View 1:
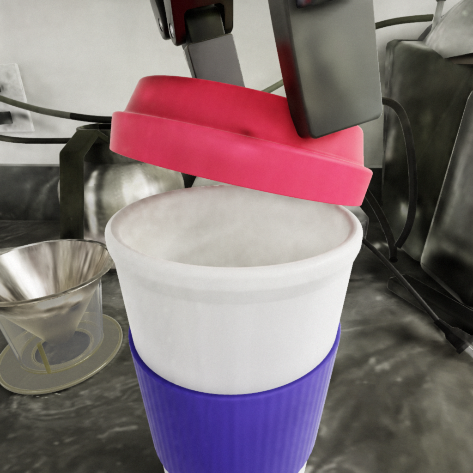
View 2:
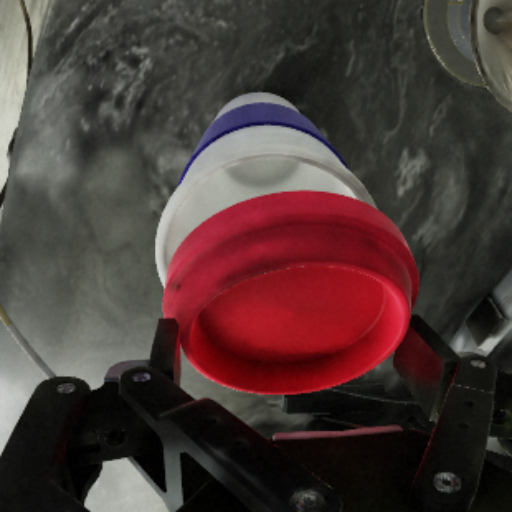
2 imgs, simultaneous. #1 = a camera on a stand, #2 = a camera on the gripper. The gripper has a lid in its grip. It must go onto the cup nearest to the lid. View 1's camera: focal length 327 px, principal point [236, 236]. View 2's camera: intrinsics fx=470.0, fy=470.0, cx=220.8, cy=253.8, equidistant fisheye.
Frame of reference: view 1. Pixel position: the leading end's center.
[237, 174]
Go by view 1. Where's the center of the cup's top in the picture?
[234, 213]
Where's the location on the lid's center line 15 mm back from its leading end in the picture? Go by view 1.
[246, 133]
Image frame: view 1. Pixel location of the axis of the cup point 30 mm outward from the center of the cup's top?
[233, 127]
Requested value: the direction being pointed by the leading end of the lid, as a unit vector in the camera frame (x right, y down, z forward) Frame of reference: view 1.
[-0.22, 0.95, 0.24]
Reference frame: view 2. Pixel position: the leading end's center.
[290, 288]
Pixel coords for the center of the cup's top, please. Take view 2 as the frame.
[271, 261]
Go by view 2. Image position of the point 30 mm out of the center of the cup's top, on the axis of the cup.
[275, 308]
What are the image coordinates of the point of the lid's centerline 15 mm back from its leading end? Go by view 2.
[295, 321]
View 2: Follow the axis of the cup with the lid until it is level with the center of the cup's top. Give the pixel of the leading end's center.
[287, 270]
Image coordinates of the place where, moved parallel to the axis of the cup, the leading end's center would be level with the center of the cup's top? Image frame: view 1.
[237, 206]
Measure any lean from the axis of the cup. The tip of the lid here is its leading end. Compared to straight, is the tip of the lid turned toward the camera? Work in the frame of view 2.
Yes
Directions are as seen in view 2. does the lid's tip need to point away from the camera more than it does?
yes
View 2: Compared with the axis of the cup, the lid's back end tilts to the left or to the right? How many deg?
1° right
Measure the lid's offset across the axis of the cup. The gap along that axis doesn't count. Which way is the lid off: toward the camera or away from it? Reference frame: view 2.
Away from the camera, 5.0 mm.
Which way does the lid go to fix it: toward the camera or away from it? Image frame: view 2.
Toward the camera, 5.0 mm.
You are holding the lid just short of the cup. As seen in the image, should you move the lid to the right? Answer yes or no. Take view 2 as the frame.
No
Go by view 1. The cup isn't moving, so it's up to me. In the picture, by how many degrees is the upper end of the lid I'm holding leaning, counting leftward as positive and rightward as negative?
-12°
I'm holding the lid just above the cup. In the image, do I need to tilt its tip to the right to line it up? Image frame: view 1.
Yes
